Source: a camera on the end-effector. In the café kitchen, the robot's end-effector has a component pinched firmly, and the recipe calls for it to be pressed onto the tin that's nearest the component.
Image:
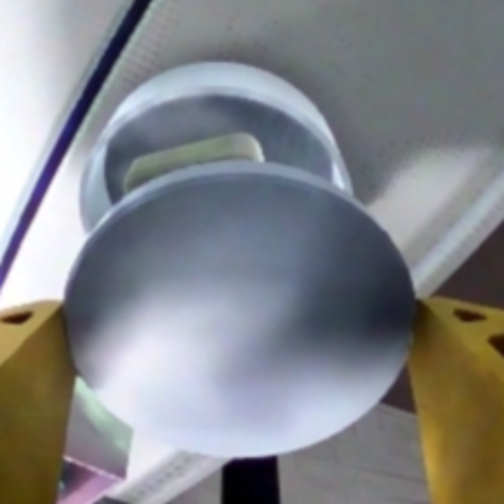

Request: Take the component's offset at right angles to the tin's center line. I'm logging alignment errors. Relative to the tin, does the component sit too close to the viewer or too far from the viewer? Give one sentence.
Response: It sits too far from the viewer.
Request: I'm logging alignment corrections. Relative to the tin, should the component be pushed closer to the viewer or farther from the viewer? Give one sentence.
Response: It should be pushed closer to the viewer.
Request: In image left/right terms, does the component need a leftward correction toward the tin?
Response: Yes
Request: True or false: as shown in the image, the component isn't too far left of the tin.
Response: True
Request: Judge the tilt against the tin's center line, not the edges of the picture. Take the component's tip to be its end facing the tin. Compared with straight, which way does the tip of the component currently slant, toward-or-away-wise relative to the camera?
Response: Away from the camera
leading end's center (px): (239, 323)
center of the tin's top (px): (214, 219)
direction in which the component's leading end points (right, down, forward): [-0.01, -0.26, 0.97]
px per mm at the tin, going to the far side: 3.6
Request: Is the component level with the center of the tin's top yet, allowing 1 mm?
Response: no
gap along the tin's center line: 25 mm
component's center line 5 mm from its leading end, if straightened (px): (239, 341)
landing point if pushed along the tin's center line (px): (239, 250)
